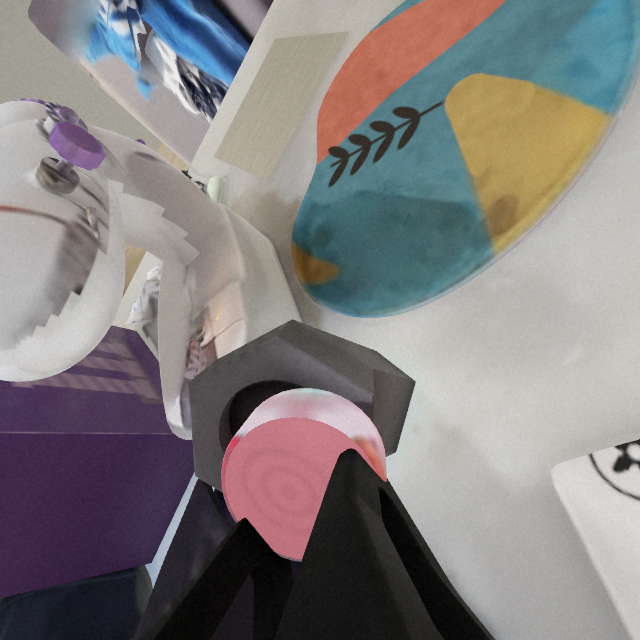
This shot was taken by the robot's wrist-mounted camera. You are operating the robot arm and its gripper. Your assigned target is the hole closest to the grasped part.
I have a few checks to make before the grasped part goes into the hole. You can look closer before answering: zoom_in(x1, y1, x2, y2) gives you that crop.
zoom_in(140, 250, 530, 640)
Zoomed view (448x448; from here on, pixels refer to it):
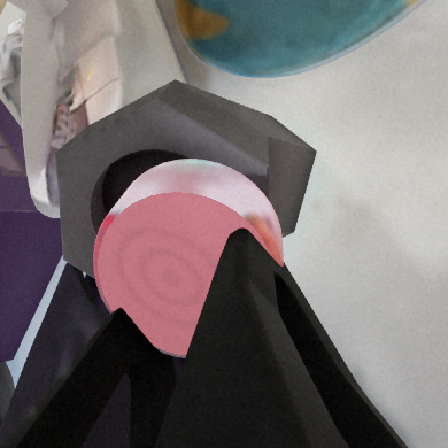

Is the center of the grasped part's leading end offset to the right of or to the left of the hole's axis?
right

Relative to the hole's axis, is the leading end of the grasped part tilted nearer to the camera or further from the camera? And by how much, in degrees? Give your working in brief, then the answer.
If it were straight, the grasped part would be seen about 34° from end-on
It's seen about 32° from end-on
Its tail end leans 34 - 32 = 2° nearer to the camera, so its leading end points further from the camera
Final answer: 2 degrees further

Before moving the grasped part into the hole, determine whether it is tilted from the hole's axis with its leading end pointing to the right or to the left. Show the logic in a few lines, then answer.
Leading end at (197, 236)
10 mm back along its center line: (190, 257)
If it were straight, that would be at (191, 258)
The difference has a component of 1.5 px to the left
At about 3.91 px/mm, that's 1.5 / 3.91 = 0.4 mm
Its tail end leans asin(0.4 / 10) = 2° that way, so its leading end points to the right
Final answer: right

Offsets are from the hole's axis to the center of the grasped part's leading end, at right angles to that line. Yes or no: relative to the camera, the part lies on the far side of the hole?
No

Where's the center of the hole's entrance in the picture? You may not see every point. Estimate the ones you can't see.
(159, 216)

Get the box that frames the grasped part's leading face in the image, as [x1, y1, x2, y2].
[117, 157, 281, 309]

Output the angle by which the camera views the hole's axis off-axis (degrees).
34

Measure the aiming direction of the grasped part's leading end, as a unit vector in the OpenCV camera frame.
[0.15, -0.18, 0.97]

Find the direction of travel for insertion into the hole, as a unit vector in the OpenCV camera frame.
[0.13, -0.22, 0.97]

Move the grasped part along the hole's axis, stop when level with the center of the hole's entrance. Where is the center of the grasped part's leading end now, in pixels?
(206, 201)

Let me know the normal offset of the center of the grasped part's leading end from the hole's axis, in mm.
17.2
